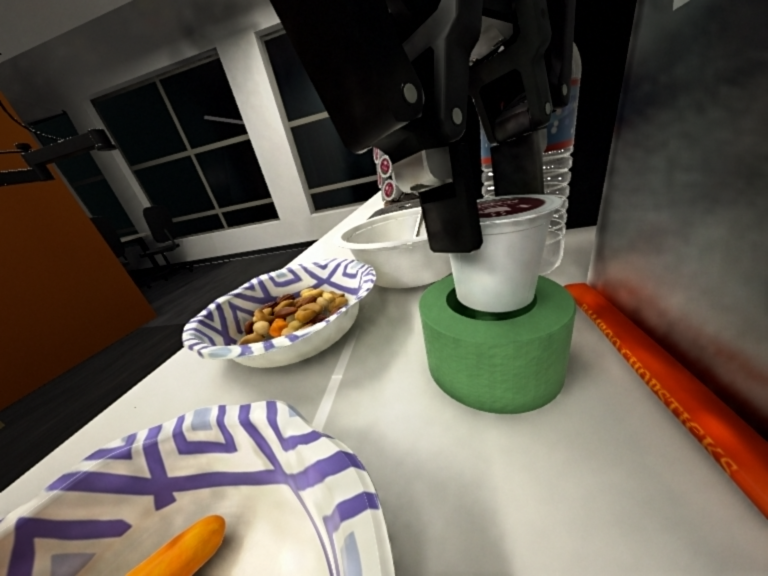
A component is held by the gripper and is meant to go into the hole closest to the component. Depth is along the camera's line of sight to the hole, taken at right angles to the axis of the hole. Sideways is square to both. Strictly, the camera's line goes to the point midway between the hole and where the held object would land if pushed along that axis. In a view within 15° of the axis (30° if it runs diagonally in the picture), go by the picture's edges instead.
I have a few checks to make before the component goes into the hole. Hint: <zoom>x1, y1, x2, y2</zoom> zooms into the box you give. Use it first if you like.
<zoom>400, 170, 590, 360</zoom>
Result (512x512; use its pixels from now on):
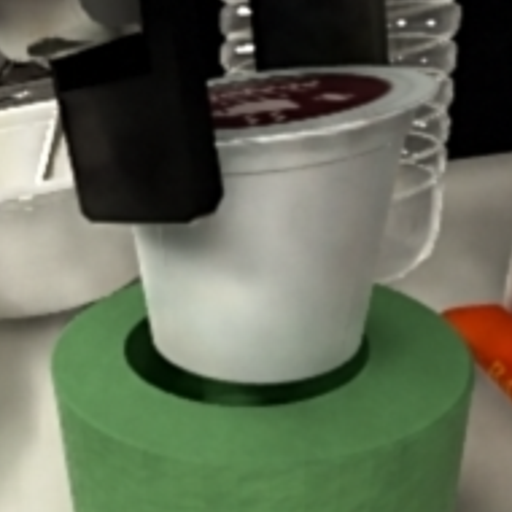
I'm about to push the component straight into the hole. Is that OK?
Not yet. Shift the component 2.2 mm to the left. Then guide it straight in.
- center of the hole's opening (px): (238, 341)
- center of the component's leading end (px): (251, 336)
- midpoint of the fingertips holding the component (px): (246, 182)
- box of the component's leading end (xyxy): [153, 295, 360, 388]
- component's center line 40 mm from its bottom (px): (250, 126)
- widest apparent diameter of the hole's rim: 246 px
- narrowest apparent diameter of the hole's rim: 115 px
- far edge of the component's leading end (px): (250, 295)
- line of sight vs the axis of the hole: 60 degrees
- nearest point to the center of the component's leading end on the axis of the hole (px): (238, 336)
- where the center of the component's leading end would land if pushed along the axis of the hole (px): (251, 342)
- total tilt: 1 degree
